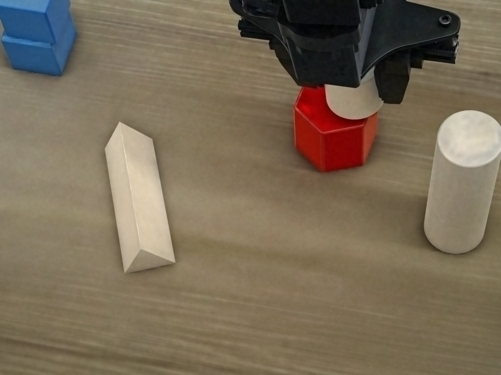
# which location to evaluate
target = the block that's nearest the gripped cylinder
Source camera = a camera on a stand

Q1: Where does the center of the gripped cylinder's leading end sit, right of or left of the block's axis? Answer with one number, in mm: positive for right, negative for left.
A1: 9.9
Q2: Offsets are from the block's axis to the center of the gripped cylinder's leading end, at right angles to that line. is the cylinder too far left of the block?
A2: no
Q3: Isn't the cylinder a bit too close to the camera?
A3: Yes
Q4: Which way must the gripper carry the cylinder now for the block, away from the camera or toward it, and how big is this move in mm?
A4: Away from the camera, 1.9 mm.
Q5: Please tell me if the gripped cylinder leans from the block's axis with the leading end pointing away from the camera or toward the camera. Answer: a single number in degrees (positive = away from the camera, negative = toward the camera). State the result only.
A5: -4
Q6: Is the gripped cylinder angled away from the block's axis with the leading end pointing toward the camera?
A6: Yes
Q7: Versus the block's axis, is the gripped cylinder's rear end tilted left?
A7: Yes
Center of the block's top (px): [335, 99]
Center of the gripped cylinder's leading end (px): [355, 96]
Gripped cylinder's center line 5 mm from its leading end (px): [355, 90]
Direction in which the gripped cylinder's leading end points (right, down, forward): [0.13, 0.54, 0.83]
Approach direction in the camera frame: [0.07, 0.47, 0.88]
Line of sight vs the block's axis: 32 degrees
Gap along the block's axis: 5.8 mm
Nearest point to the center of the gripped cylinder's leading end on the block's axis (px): [335, 93]
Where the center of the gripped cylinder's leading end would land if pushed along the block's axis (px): [355, 102]
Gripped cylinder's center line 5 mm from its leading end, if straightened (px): [355, 90]
